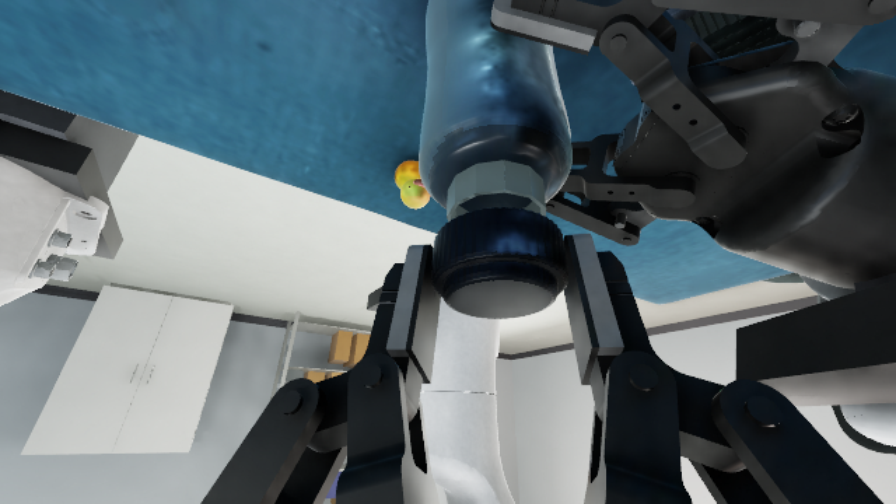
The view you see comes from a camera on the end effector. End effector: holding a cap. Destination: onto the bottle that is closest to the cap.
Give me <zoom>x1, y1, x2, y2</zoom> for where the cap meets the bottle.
<zoom>380, 160, 590, 370</zoom>
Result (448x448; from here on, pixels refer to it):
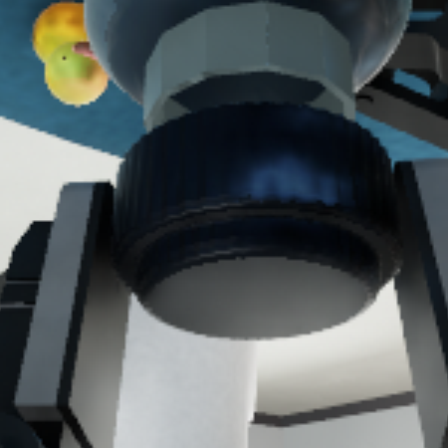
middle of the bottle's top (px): [248, 128]
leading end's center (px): [250, 181]
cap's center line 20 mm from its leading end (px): [254, 302]
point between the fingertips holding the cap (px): [253, 236]
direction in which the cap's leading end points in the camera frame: [0.04, -0.87, 0.50]
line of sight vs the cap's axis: 58.8 deg
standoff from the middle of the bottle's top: 13.4 mm
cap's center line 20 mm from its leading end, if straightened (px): [255, 306]
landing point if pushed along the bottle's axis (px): [247, 107]
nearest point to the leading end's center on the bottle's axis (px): [251, 199]

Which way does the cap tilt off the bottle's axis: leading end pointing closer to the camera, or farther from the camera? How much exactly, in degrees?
farther, 4.0 deg

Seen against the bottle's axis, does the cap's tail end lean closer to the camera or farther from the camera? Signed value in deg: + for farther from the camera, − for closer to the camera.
-4.0

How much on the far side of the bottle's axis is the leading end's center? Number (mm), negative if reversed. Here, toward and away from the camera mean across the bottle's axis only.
-6.4

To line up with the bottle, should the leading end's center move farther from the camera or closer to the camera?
farther
